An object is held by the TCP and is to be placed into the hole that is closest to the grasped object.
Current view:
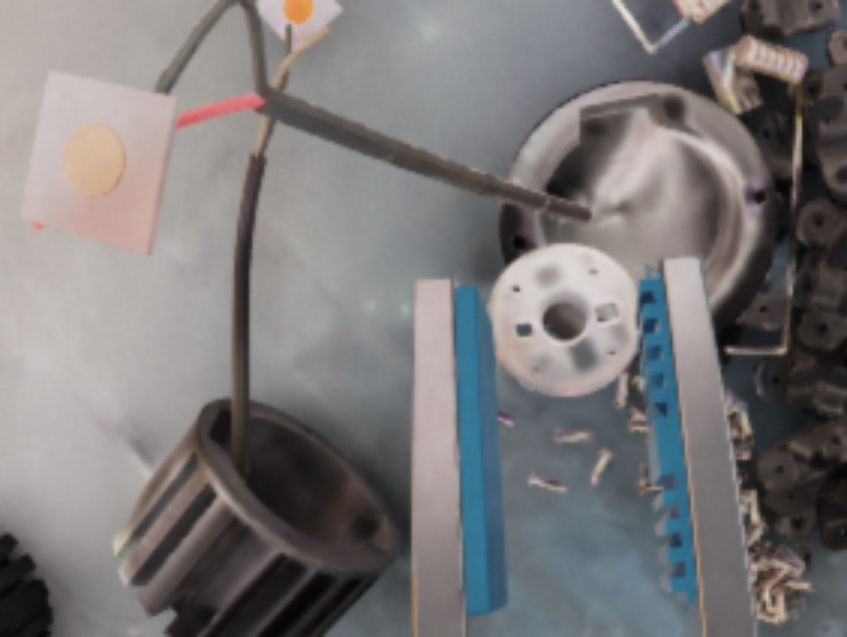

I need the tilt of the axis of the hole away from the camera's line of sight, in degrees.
5.5°
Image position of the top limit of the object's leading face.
(564, 243)
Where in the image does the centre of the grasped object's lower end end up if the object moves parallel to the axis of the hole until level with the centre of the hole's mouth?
(564, 309)
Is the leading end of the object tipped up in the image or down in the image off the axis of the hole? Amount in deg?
Can't tell exactly from this view: somewhere between 16.0° up and 29.0° down. A closer look or another angle would help.
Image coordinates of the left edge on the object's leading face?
(486, 319)
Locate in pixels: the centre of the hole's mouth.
(640, 221)
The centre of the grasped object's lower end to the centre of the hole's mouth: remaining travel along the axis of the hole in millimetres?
Can't tell exactly from nearly end-on: probably 8 to 24 mm. A look from the side would help.
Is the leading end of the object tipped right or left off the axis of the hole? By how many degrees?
Unclear from this view: probably between 29.0° left and 16.0° right. A closer look or another angle would help.
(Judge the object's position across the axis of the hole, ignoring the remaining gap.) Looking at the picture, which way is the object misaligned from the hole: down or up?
Down
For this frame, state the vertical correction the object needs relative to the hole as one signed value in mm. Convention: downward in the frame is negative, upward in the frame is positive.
+15.8 mm
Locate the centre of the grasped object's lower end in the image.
(564, 319)
